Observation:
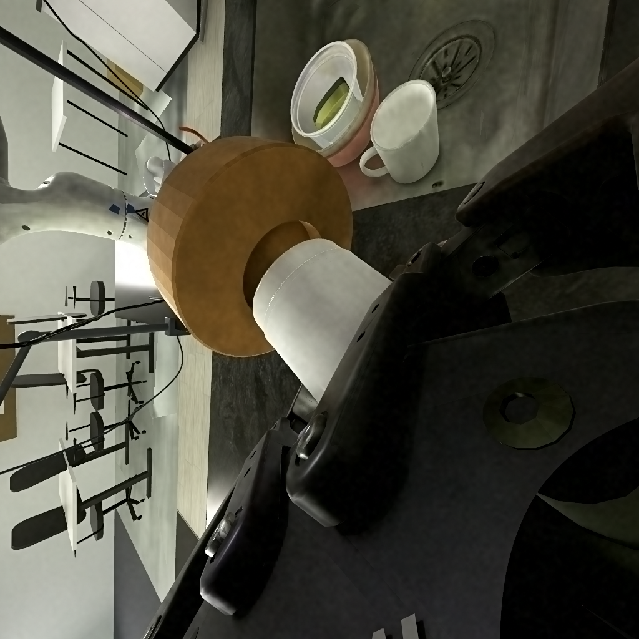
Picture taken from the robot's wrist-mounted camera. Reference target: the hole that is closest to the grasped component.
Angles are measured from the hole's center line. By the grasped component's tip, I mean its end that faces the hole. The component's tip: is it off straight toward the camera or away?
Toward, by 3°.
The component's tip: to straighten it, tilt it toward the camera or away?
Away, by 3°.
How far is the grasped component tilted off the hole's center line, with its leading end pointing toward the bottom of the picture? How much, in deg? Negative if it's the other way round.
-9
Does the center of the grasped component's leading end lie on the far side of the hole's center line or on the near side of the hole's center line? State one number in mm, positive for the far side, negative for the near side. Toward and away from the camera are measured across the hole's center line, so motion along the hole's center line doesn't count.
-5.7
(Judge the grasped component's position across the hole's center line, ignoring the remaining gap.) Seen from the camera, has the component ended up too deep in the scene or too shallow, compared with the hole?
Too shallow
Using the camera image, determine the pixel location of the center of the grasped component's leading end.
[299, 288]
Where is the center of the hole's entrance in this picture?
[289, 274]
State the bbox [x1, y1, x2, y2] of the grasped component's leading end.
[251, 237, 338, 327]
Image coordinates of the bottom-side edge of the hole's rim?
[263, 317]
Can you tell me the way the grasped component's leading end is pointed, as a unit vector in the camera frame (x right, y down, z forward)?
[-0.65, -0.64, 0.40]
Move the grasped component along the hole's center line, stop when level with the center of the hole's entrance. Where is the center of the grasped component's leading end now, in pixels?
[281, 276]
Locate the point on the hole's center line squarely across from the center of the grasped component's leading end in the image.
[307, 286]
